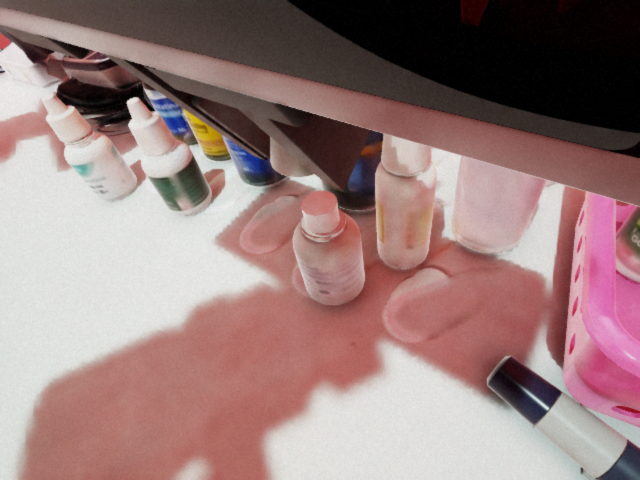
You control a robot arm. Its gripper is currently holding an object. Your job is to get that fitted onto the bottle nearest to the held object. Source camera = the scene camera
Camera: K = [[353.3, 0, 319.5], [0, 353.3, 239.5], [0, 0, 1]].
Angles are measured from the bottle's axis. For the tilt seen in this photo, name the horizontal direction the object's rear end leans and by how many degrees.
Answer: Right, 7°

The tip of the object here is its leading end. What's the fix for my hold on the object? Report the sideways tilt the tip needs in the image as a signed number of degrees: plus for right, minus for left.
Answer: 7°

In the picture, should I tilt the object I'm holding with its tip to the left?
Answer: No

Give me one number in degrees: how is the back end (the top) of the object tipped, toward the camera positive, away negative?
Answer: -3°

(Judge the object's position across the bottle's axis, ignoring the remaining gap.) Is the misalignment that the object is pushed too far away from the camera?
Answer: No

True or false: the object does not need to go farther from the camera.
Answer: False

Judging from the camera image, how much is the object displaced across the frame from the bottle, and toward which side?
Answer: 3 mm toward the left
